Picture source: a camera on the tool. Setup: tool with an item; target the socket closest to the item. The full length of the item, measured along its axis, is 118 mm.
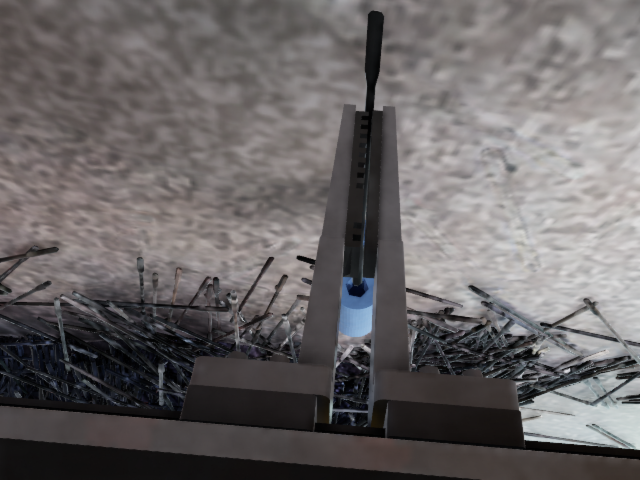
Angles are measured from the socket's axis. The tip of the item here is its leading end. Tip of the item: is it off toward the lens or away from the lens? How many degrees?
Toward the lens, 12°

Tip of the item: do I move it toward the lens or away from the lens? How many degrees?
Away from the lens, 12°

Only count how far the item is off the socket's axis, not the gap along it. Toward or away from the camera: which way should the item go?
Away from the camera
